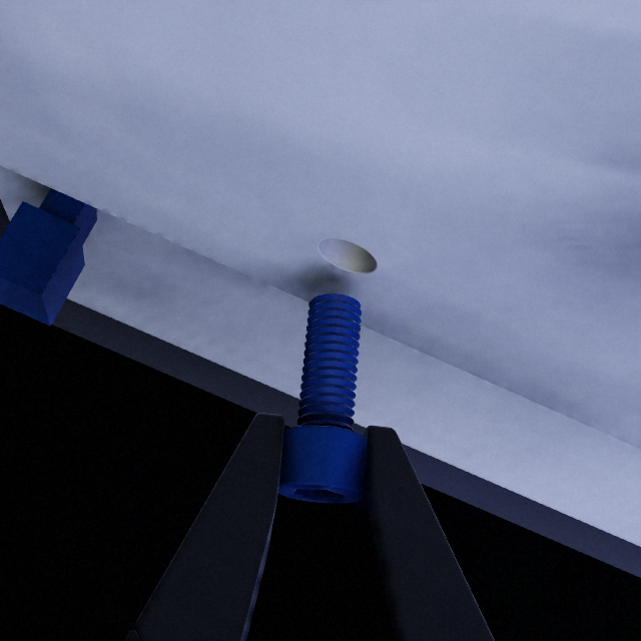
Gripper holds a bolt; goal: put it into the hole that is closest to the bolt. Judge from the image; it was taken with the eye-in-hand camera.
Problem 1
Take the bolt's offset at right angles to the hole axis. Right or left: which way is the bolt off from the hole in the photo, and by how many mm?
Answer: Right, 1.1 mm

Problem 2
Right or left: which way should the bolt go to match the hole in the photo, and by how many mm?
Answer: Left, 1.1 mm

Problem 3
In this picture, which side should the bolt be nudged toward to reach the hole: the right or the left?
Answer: It should be nudged toward the left.

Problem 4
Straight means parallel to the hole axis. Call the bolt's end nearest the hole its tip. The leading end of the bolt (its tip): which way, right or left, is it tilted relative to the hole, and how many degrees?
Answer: Left, 15°

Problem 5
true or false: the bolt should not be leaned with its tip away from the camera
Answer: true

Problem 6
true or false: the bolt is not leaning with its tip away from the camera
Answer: false

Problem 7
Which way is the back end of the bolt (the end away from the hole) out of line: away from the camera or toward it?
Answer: Toward it

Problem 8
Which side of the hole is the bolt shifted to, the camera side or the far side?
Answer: The far side, 4.4 mm.

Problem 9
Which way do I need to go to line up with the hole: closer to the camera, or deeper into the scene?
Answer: Closer to the camera.

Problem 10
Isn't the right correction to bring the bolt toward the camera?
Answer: Yes
